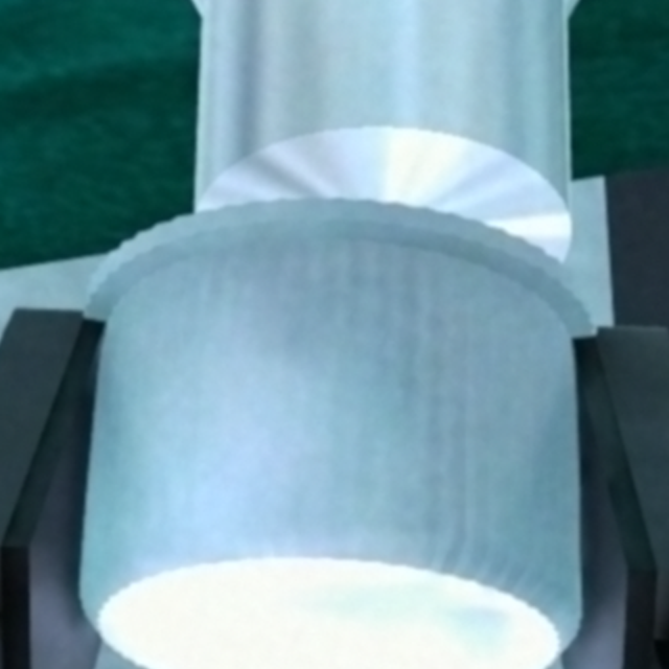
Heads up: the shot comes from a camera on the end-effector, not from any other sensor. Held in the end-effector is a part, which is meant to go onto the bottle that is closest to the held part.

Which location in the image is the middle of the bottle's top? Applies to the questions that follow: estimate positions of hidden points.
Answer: x=381, y=237
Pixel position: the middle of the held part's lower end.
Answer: x=338, y=319
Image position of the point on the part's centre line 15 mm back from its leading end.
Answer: x=331, y=530
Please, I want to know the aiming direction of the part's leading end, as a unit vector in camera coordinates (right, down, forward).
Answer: [0.06, -0.83, 0.55]
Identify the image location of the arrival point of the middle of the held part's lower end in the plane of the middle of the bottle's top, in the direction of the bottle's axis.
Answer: x=340, y=247
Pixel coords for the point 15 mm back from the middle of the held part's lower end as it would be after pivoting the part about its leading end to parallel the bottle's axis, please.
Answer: x=334, y=524
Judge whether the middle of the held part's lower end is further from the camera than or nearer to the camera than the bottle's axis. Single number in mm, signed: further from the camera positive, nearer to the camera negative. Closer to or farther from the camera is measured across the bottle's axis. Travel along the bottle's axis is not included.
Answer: 1.5
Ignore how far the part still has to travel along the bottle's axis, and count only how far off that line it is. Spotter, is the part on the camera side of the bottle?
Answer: No
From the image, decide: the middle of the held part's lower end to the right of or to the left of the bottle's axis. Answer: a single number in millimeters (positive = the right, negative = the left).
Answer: -2.9
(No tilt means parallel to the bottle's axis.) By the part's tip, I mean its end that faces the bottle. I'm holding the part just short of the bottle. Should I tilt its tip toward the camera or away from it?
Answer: Away from the camera.
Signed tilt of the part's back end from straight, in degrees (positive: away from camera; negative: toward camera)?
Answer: +4°
